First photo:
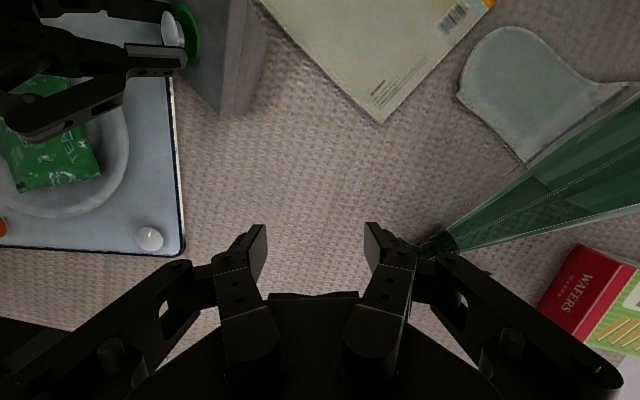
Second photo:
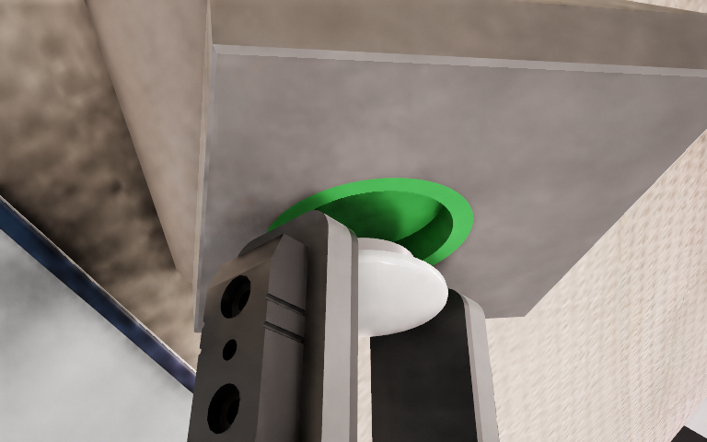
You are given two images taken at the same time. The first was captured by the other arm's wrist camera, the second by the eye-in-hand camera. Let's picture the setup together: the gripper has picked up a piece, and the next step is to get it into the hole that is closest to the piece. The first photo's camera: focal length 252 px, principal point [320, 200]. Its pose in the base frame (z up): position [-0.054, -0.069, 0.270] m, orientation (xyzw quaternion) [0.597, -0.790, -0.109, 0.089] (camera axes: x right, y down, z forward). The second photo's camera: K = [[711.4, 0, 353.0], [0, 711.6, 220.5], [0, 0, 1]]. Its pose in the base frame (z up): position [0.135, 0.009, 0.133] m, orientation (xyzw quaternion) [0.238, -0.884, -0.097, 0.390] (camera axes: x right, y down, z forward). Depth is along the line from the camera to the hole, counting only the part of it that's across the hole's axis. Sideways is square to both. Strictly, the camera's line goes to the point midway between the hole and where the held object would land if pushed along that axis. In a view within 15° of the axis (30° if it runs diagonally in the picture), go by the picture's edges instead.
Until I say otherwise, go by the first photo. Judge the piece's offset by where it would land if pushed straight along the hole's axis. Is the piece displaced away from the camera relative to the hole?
Yes

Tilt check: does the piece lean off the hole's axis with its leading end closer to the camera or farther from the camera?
closer

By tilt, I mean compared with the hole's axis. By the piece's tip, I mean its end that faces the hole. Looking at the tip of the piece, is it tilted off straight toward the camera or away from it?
Toward

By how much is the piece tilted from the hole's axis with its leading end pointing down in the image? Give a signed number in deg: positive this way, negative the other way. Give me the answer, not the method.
4

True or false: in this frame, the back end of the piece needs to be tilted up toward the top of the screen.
False
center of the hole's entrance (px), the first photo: [186, 35]
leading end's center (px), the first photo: [179, 36]
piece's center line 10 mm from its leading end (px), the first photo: [164, 34]
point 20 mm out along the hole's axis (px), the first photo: [158, 33]
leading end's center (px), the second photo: [361, 266]
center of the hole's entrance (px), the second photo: [368, 239]
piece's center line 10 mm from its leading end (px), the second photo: [362, 317]
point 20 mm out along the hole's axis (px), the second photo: [387, 343]
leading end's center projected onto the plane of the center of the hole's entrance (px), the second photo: [357, 244]
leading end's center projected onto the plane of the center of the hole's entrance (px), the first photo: [185, 36]
